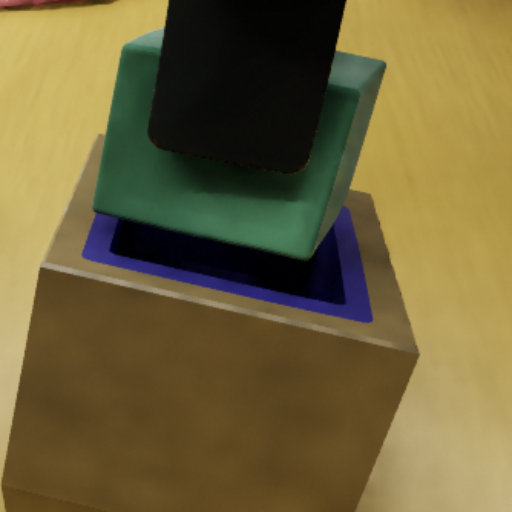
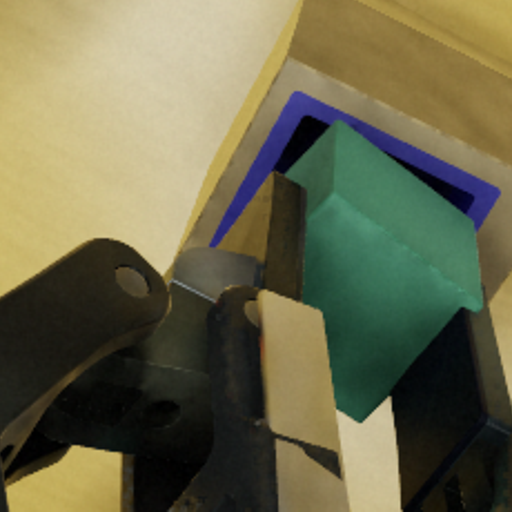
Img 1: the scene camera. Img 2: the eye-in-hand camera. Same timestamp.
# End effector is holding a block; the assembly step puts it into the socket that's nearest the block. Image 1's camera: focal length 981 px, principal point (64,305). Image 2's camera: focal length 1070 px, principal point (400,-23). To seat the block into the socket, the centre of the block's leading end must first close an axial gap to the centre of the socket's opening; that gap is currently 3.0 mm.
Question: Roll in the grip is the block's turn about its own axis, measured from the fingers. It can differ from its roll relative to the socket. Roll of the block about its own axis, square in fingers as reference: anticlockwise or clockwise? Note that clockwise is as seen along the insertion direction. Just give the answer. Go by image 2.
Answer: Clockwise
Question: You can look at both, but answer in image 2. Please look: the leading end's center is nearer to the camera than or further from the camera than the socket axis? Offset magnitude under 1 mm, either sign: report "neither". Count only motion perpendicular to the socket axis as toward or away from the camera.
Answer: Nearer
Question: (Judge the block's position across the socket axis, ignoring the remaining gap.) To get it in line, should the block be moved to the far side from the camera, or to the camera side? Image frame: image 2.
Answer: To the far side from the camera, 2 mm.
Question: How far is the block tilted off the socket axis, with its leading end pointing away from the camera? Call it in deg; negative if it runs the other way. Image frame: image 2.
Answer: 0.8
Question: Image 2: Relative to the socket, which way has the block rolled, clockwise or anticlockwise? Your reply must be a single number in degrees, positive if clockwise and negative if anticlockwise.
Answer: 13.9
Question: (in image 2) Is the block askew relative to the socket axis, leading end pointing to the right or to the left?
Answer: Left
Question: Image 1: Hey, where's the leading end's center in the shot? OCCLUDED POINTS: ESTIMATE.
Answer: (224,211)
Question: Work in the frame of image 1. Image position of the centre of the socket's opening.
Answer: (230,229)
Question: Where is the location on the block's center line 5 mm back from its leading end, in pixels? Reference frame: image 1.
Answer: (230,181)
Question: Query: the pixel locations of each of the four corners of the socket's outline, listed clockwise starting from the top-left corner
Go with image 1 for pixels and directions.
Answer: (134,165), (330,209), (349,308), (108,252)
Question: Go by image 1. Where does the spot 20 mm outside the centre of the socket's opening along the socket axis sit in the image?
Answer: (263,110)
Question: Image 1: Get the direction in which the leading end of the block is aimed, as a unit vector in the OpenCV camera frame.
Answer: [-0.14, 0.90, 0.42]
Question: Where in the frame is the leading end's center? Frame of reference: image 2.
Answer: (352,227)
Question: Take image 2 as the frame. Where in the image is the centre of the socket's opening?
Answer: (351,226)
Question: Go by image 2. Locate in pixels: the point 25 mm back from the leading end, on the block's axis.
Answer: (352,312)
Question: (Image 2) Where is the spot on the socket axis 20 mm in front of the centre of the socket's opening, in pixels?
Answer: (342,291)
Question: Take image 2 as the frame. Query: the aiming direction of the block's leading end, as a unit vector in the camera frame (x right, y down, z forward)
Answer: [-0.05, -0.35, 0.93]
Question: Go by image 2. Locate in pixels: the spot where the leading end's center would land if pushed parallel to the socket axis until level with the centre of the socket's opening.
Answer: (353,219)
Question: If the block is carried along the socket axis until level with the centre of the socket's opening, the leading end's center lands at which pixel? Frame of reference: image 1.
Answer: (219,227)
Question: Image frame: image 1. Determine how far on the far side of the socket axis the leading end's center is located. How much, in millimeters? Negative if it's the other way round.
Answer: -1
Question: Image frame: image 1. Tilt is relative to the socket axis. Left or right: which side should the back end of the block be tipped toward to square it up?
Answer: Right
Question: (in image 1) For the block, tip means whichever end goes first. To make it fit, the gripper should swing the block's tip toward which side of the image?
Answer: Left
